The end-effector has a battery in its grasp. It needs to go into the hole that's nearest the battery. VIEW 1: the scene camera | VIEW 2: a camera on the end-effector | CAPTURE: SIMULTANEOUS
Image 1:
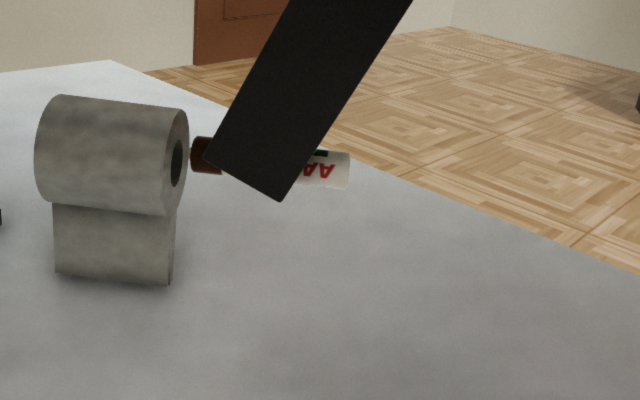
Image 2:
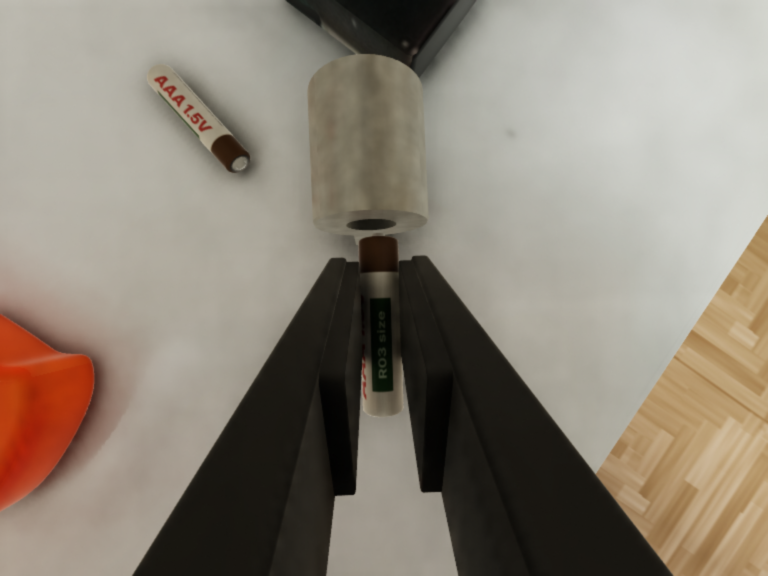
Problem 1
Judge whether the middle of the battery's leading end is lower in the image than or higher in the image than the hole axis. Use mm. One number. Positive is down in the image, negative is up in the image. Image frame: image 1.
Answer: -3.2

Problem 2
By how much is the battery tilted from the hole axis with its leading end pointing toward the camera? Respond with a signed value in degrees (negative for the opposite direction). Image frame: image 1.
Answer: -1
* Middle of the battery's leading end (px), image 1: [189, 153]
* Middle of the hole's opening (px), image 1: [176, 163]
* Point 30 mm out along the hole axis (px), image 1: [284, 176]
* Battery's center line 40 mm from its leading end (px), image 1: [333, 169]
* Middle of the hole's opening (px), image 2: [371, 225]
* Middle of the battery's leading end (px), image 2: [378, 234]
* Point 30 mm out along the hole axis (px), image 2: [376, 338]
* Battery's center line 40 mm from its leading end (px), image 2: [382, 392]
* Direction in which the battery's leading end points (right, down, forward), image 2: [-0.03, -1.00, 0.03]
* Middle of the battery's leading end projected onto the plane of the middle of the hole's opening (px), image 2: [377, 222]
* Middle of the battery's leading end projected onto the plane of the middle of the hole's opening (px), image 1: [178, 151]

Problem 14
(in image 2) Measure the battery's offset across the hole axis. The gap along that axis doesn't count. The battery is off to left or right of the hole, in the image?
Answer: Right

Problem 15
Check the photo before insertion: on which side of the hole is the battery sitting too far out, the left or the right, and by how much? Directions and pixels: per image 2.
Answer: The right, 1.6 mm
